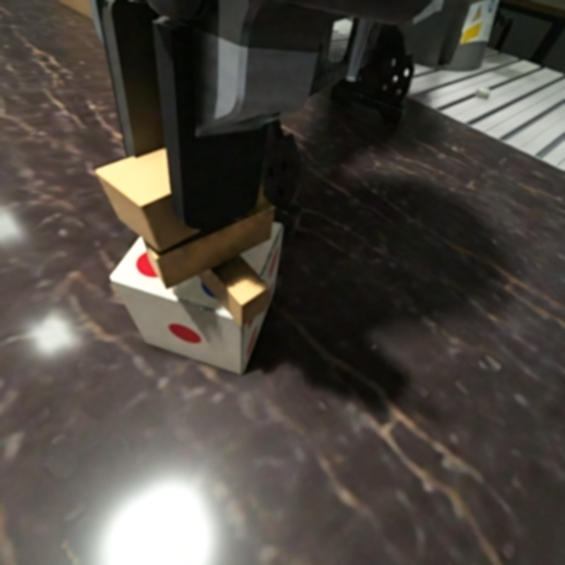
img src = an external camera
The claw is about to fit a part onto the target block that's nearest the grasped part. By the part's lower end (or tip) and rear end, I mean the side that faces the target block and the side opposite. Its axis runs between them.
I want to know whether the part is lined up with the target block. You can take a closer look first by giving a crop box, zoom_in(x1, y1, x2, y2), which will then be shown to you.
zoom_in(20, 120, 290, 390)
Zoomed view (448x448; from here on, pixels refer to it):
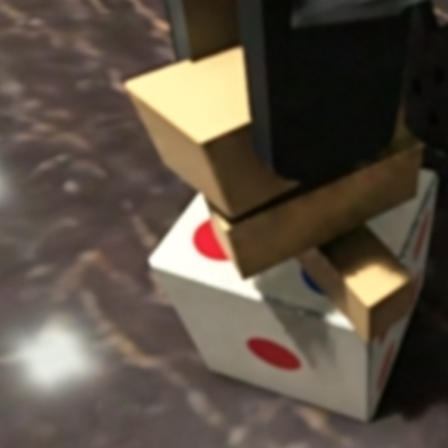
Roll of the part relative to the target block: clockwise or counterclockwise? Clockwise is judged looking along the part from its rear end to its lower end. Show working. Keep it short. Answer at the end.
Across its lower end, its midline runs from x=190, y=193 to x=374, y=105
Matched to the target block, that would run from x=187, y=189 to x=377, y=108
So it's rolled about 4° counterclockwise
Answer: Counterclockwise
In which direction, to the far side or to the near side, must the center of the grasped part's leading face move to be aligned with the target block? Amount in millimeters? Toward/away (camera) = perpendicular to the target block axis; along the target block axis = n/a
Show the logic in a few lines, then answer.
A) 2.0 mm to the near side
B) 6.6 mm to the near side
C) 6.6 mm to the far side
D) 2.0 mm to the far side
Lower end at x=290, y=145, target block at x=318, y=161
Gap along the axis ≈ 5.8 mm
Pushed straight on, it lands at x=294, y=170
Its miss has a component of 7.3 px to the near side
Scale that way ≈ 3.66 px/mm
Offset = 7.3 / 3.66 = 2.0 mm
Answer: D
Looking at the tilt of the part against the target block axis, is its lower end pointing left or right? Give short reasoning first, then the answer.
Lower end at x=290, y=145
10 mm back along its center line: x=279, y=94
If it were straight, that would be at x=283, y=94
The difference has a component of 4.0 px left
At about 6.65 px/mm, that's 4.0 / 6.65 = 0.6 mm
Its rear end leans asin(0.6 / 10) = 3° that way, so its lower end points right
Answer: Right
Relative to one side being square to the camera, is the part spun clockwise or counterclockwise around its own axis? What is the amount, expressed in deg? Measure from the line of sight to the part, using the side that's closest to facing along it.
Counterclockwise, 25 degrees
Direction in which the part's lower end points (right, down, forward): [-0.05, 0.59, 0.80]
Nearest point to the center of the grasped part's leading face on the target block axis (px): x=315, y=136
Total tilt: 3 degrees
